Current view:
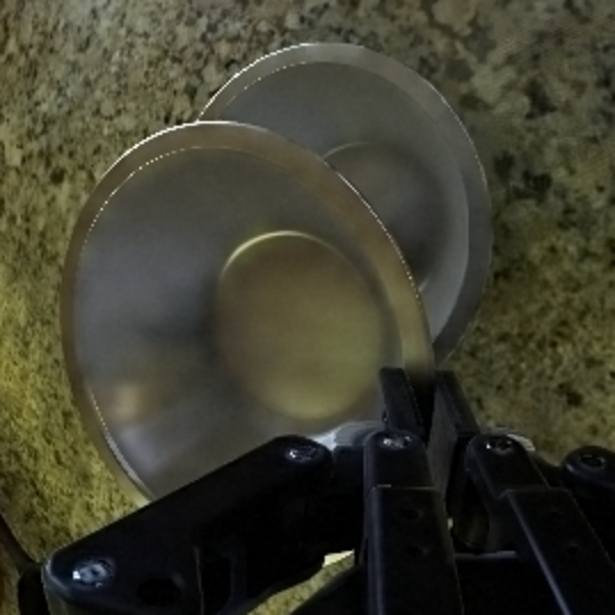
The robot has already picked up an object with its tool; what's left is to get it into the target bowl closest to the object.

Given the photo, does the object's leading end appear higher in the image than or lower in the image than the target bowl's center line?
lower

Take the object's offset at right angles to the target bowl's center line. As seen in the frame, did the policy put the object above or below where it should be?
Below

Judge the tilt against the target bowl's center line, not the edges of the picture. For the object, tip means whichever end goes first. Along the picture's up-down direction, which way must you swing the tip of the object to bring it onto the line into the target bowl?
Downward

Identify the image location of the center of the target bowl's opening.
[306, 229]

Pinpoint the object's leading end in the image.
[294, 330]

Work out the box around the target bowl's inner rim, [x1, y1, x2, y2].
[181, 61, 470, 394]

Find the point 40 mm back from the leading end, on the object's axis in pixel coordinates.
[224, 357]

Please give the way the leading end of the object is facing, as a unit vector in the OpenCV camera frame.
[0.50, -0.17, 0.85]

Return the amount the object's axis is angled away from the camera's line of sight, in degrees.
34.7°

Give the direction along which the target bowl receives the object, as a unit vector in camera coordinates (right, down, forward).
[0.51, -0.15, 0.85]

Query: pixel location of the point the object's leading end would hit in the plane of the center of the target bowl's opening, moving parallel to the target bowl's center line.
[318, 323]
